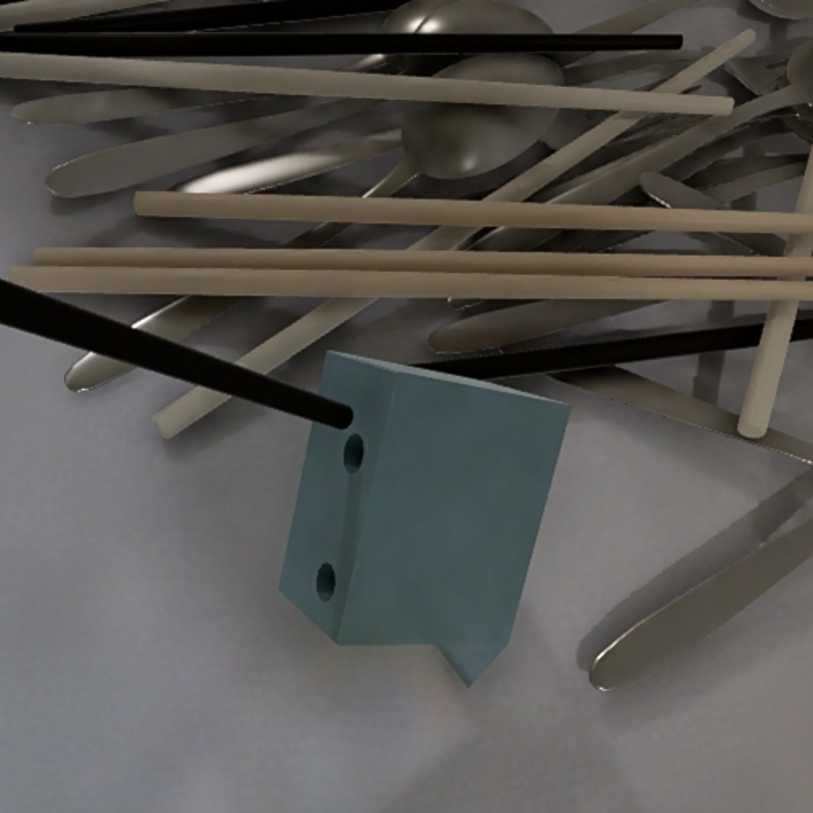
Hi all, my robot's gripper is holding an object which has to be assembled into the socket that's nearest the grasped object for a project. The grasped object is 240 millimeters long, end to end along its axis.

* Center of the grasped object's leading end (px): (347, 418)
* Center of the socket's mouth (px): (353, 453)
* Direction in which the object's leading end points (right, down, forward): [0.73, 0.18, 0.66]
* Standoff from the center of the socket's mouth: 3.1 mm
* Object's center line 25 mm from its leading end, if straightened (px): (210, 397)
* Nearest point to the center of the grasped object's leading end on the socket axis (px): (338, 451)
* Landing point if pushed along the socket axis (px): (362, 420)
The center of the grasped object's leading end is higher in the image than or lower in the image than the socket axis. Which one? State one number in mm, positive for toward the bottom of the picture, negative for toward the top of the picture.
-5.9
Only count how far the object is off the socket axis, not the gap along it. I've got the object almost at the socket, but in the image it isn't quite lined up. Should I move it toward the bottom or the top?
bottom
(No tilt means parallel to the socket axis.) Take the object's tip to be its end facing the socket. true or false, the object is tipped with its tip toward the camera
false
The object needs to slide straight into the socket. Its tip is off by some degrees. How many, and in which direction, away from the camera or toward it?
9 degrees, away from the camera.
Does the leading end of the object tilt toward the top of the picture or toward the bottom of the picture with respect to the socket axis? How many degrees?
Down, 8°
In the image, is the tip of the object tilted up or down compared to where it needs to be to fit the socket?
down
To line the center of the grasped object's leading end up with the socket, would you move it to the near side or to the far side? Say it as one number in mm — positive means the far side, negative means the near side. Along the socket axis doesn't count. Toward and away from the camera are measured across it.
1.7
